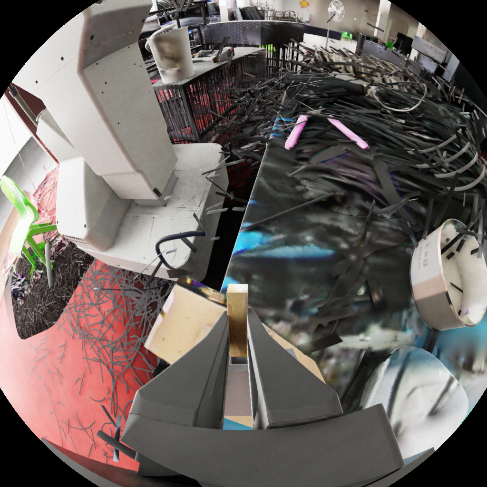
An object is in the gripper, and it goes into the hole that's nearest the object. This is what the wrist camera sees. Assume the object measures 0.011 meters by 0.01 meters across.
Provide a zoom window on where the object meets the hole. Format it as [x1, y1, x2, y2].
[180, 310, 280, 410]
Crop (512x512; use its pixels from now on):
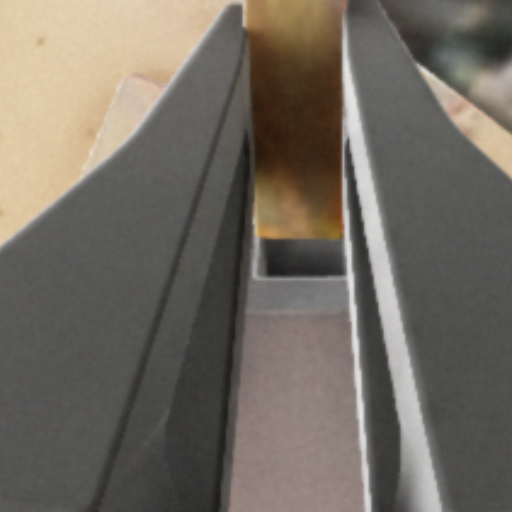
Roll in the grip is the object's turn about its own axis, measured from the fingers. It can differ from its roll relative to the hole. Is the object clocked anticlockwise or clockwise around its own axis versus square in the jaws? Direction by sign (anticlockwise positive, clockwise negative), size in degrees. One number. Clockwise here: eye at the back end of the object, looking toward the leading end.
-2
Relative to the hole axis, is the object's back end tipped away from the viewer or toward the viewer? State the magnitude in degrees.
Toward, 12°
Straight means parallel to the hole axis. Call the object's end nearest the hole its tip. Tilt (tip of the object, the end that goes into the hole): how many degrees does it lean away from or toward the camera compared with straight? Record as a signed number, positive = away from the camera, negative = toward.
12°
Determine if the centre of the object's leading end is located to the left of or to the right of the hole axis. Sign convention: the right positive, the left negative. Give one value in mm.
-0.2
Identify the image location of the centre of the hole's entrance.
[303, 253]
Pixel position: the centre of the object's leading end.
[301, 212]
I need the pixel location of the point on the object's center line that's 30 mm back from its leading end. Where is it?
[297, 27]
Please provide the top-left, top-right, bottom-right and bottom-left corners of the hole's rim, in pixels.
[260, 230], [347, 230], [350, 276], [256, 277]
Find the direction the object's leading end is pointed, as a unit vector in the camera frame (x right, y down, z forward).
[0.00, 0.97, 0.24]
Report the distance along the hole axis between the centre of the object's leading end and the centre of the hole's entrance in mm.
7.9 mm
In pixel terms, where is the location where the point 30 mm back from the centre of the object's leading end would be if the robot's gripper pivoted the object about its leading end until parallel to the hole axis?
[296, 2]
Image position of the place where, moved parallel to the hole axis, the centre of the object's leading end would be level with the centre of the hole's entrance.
[302, 260]
